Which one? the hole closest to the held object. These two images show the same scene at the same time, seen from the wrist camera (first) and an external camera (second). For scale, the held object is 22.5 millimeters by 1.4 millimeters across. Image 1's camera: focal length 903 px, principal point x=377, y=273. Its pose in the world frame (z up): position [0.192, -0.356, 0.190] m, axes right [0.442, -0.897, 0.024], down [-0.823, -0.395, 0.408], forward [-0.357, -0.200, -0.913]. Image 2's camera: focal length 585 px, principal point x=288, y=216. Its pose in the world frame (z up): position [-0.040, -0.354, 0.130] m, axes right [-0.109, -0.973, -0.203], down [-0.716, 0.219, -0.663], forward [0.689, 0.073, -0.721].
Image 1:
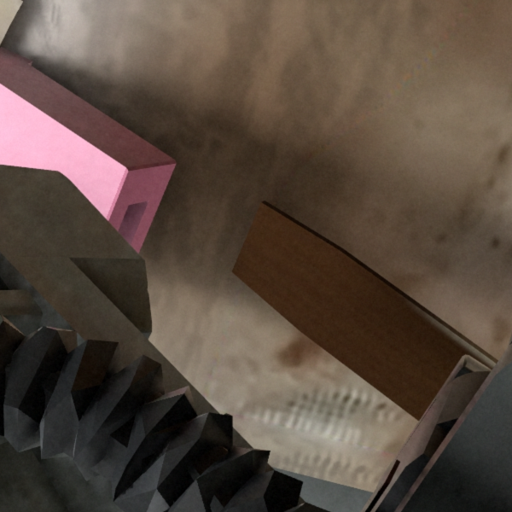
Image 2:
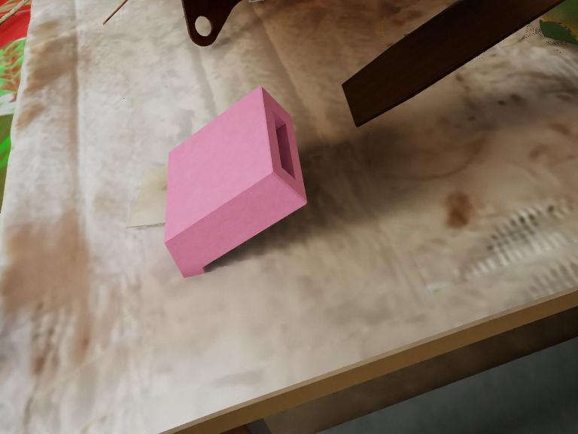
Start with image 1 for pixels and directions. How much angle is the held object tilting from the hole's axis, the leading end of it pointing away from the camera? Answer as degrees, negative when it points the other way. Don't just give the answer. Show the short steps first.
If it were straight, the held object would be seen about 70° from end-on
It's seen about 69° from end-on
Its rear end leans 70 - 69 = 1° closer to the camera, so its leading end points farther from the camera
Answer: +1

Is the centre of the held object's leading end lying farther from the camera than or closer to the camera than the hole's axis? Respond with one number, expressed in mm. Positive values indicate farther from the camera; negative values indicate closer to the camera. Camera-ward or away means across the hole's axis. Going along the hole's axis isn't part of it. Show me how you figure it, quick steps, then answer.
Image 1: leading end at x=247, y=236, hole at x=115, y=259
Image 2: leading end at x=349, y=105, hole at x=283, y=143
Let g be the gap along the axis, d the offset away from image 1's camera, and s the offset downward in image 1
s ≈ -19.5 mm
In image 1 it looks 19.1 mm out along the axis: 0.9 g + 0.44 d + 0.02 s = 19.1
In image 2 it looks 1.6 mm across the axis (down is positive): 0.99 d + 0.14 s = 1.6
Solving: g = 19.5 mm, d = 4.4 mm
Answer: +4.4

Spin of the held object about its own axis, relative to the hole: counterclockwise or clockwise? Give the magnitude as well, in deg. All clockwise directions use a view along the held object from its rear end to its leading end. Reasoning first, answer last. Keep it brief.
Across its leading end, its midline runs from x=233, y=271 to x=263, y=200
Matched to the hole, that would run from x=229, y=273 to x=267, y=199
So it's rolled about 10° counterclockwise
Answer: 10 deg counterclockwise

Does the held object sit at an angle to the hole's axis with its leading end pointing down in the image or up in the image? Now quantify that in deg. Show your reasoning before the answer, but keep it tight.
Leading end at x=247, y=236
30 mm back along its center line: x=358, y=318
If it were straight, that would be at x=362, y=313
The difference has a component of 7.0 px down in the image
At about 4.85 px/mm, that's 7.0 / 4.85 = 1.4 mm
Its rear end leans asin(1.4 / 30) = 3° that way, so its leading end points up in the image
Answer: 3 deg up
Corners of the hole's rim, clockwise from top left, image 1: x=128, y=205, x=148, y=200, x=104, y=308, x=83, y=316
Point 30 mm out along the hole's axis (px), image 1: x=227, y=336
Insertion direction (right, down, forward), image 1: [-0.82, -0.53, 0.21]
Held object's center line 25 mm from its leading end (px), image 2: x=415, y=62
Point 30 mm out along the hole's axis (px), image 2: x=364, y=89
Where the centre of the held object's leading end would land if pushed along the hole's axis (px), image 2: x=301, y=137
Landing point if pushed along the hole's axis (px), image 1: x=176, y=189

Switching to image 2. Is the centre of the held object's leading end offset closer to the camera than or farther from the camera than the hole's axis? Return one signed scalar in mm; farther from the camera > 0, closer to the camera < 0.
+20.0

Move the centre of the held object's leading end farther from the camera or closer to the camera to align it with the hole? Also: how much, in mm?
20.0 mm closer
